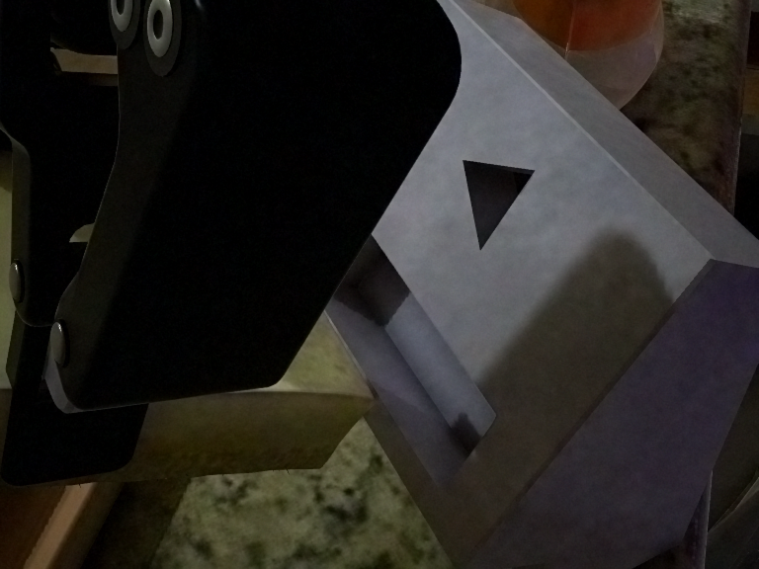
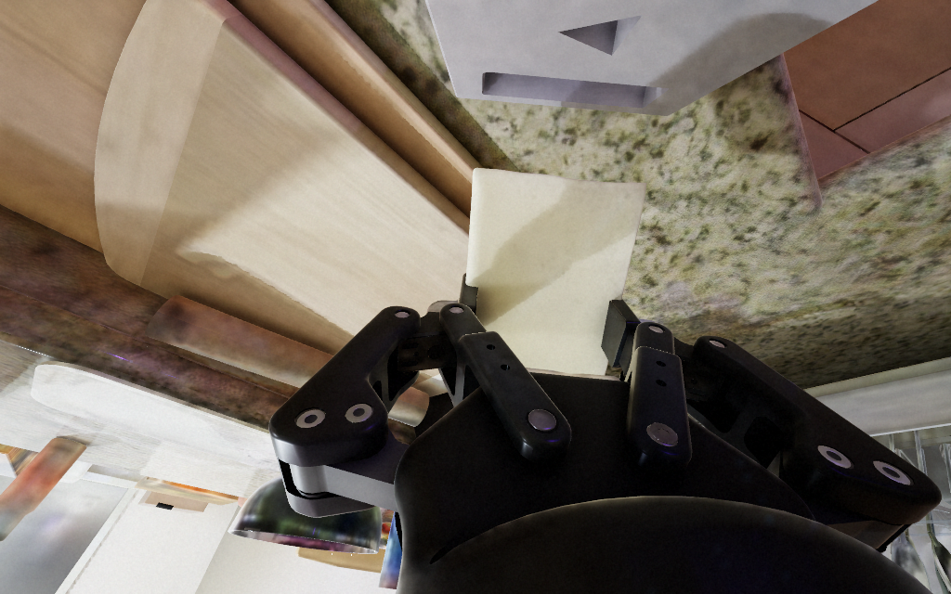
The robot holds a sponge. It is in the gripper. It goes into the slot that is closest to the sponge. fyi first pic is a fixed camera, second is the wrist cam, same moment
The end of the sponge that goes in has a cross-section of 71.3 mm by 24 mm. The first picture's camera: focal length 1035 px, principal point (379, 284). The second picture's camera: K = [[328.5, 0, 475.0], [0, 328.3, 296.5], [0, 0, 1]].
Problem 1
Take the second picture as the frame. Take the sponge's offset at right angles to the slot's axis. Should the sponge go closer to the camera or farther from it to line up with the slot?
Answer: Farther
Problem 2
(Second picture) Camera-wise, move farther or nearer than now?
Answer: Farther
